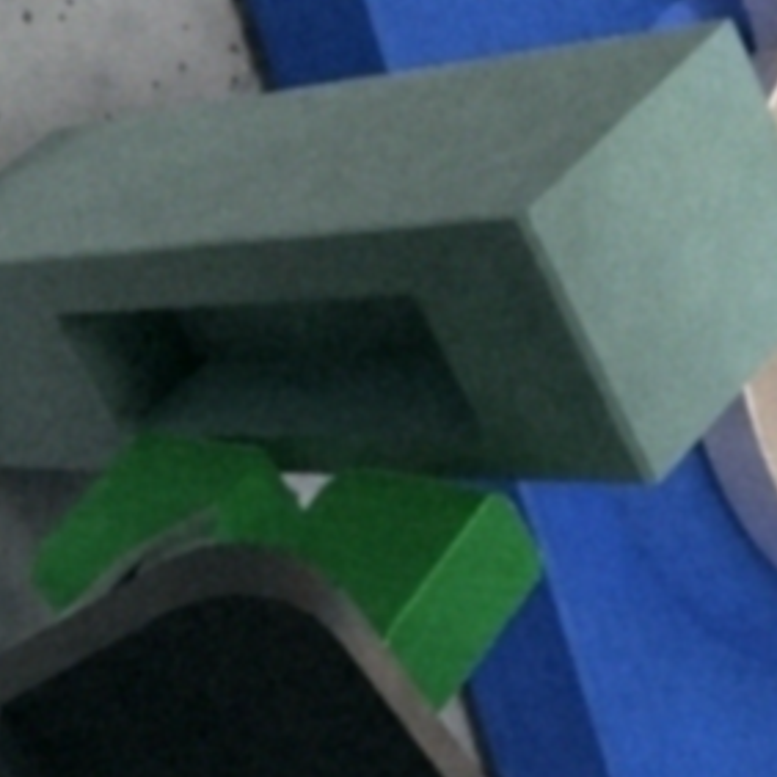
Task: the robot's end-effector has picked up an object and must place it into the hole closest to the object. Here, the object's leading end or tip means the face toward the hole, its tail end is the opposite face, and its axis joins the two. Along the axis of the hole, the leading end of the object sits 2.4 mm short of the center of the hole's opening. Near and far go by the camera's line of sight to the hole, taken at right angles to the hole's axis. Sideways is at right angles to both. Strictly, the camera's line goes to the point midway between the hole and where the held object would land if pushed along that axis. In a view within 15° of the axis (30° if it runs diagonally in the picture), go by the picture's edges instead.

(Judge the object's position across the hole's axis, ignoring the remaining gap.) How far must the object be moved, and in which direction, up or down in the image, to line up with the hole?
12.8 mm up

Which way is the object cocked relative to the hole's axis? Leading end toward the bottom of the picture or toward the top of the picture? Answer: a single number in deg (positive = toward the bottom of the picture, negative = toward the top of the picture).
-6

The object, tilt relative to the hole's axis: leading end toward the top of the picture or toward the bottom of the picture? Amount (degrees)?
up, 6 degrees

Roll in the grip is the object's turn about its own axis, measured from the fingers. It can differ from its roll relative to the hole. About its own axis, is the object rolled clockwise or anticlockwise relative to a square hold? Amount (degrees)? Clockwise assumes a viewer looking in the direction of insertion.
clockwise, 6 degrees

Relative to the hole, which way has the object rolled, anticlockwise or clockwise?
clockwise

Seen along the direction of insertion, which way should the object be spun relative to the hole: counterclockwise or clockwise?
It should be spun counterclockwise.

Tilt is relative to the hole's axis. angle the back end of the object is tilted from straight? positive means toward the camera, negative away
-7°

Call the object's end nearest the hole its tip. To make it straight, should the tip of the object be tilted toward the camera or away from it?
The tip should be tilted 7° away from the camera.
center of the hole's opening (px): (252, 370)
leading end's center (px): (334, 488)
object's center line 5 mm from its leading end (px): (302, 527)
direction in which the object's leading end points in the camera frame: [0.59, -0.66, 0.47]
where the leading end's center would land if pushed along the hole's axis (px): (350, 472)
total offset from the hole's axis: 12.9 mm
